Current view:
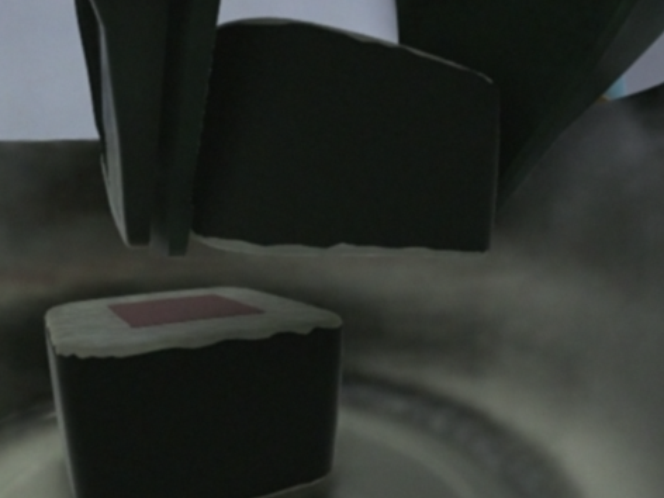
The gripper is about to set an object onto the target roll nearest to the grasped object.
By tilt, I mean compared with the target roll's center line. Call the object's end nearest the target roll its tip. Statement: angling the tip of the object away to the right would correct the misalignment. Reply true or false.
true
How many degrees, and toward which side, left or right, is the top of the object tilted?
3 degrees, right
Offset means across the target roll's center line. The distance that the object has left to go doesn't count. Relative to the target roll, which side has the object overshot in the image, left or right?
Right
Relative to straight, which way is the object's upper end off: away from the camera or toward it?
Its upper end is off toward the camera.
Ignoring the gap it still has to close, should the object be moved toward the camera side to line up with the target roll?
No
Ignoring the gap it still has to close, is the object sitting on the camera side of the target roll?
Yes
